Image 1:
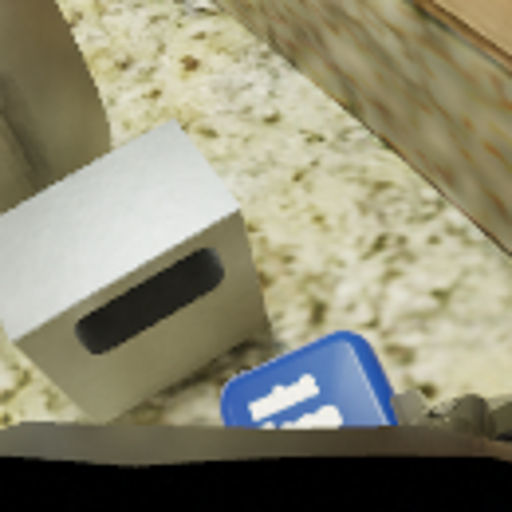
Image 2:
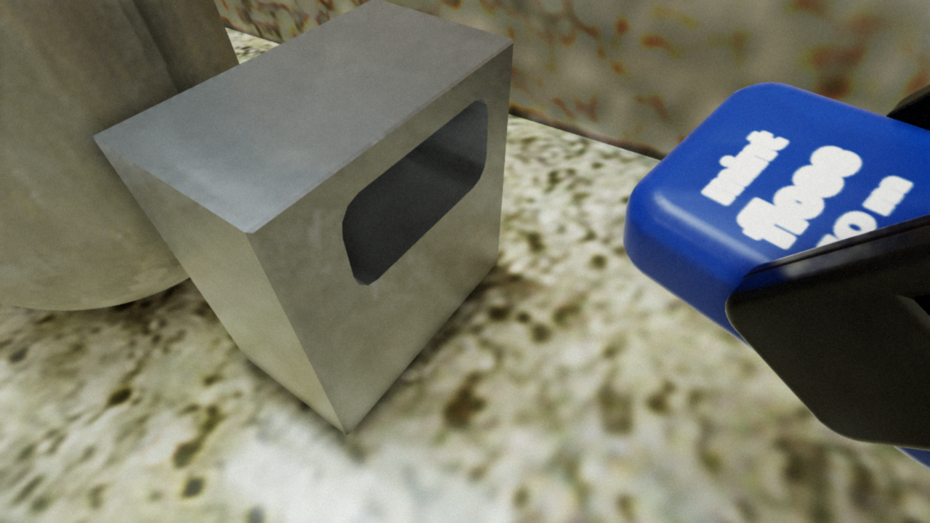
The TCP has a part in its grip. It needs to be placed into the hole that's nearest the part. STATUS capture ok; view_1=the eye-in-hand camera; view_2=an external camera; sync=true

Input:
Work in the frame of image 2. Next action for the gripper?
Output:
Tilt the part's tail end 7° toward the top of the picture and 12° further from the camera, pivoting on its leading end. Roll it 13° clockwise, as seen from its tail end. Move the part 20.9 mm toward the bottom of the picture and 7.9 mm nearer to the camera. Then slide it straight in.

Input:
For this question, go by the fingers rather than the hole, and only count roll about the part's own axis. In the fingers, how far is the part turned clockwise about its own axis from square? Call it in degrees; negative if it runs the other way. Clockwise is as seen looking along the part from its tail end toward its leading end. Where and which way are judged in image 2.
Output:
-2
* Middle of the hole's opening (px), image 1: (151,302)
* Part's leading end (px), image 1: (291,361)
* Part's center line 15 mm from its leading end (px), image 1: (313,420)
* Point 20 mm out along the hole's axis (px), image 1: (187,362)
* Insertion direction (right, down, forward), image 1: [-0.52, -0.70, 0.49]
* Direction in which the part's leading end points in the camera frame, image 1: [-0.29, -0.78, 0.55]
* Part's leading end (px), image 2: (677,162)
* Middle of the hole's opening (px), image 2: (426,189)
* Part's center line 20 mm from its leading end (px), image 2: (801,222)
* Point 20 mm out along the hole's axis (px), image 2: (517,232)
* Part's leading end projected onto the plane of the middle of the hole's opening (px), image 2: (484,93)
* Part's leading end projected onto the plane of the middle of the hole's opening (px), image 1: (209,243)
